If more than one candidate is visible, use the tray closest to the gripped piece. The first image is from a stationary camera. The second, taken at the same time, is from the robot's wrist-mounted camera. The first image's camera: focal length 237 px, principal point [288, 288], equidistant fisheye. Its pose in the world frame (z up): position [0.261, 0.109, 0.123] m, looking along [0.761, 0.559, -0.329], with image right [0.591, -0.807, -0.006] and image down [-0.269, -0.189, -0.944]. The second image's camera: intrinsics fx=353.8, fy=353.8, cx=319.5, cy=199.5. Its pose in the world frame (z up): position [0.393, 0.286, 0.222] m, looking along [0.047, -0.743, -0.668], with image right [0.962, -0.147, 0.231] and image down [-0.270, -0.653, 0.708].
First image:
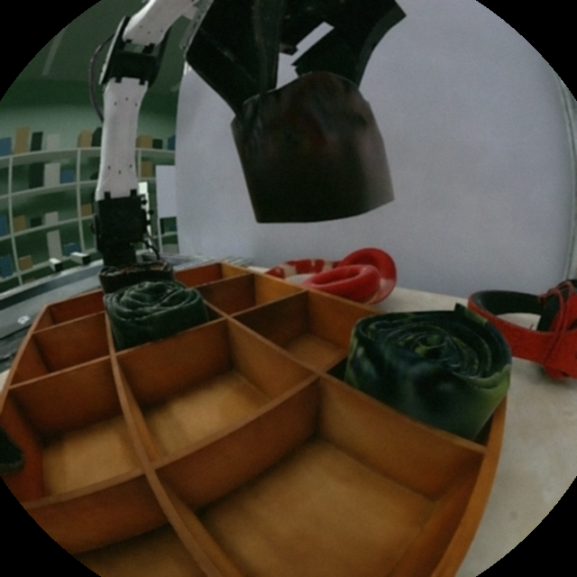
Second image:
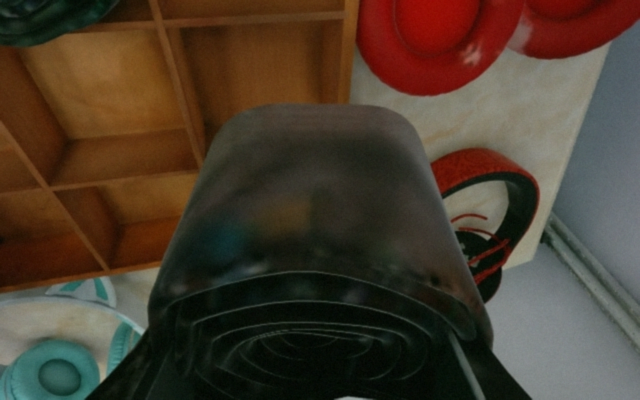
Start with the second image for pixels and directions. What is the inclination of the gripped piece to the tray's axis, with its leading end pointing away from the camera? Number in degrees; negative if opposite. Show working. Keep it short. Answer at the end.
If it were straight, the gripped piece would be seen about 47° from end-on
It's seen about 43° from end-on
Its tail end leans 47 - 43 = 4° toward the camera, so its leading end points away from the camera
Final answer: 4
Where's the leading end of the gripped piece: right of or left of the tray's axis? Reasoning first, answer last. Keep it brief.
Leading end at [315, 194], tray at [265, 102]
Gap along the axis ≈ 74.4 mm
Pushed straight in, it lands at [285, 99]
Its miss has a component of 19.6 px right
Scale that way ≈ 1.84 px/mm
Offset = 19.6 / 1.84 = 10.7 mm
Final answer: Right
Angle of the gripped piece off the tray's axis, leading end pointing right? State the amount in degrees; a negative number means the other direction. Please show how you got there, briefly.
Leading end at [315, 194]
50 mm back along its center line: [315, 306]
If it were straight, that would be at [351, 306]
The difference has a component of 35.1 px left
At about 3.26 px/mm, that's 35.1 / 3.26 = 10.8 mm
Its tail end leans asin(10.8 / 50) = 12° that way, so its leading end points right
Final answer: 12
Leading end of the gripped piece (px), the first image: [324, 207]
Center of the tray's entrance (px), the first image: [312, 318]
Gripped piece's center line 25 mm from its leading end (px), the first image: [318, 169]
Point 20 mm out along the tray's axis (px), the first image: [313, 290]
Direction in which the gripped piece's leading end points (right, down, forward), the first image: [0.20, 0.88, 0.44]
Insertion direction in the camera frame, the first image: [0.01, 0.94, 0.33]
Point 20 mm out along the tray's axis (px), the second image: [270, 122]
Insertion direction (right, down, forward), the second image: [-0.23, -0.71, 0.67]
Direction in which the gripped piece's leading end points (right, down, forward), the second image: [0.00, -0.69, 0.72]
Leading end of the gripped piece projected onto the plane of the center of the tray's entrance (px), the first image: [321, 313]
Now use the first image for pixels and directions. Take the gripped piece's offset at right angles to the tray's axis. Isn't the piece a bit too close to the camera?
No
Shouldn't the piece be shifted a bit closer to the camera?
Yes
